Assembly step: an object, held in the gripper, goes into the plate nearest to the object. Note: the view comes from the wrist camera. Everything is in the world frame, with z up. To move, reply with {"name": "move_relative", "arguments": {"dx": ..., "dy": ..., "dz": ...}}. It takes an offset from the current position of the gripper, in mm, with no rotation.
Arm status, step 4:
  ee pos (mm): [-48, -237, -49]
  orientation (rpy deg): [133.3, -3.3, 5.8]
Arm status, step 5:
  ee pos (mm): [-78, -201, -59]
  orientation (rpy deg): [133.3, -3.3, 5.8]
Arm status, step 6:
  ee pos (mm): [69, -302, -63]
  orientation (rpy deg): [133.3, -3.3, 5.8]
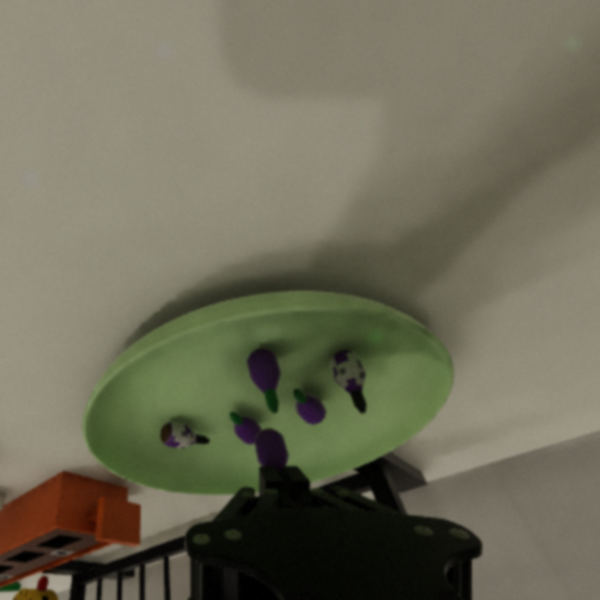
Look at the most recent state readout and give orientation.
[133.3, -3.3, 5.8]
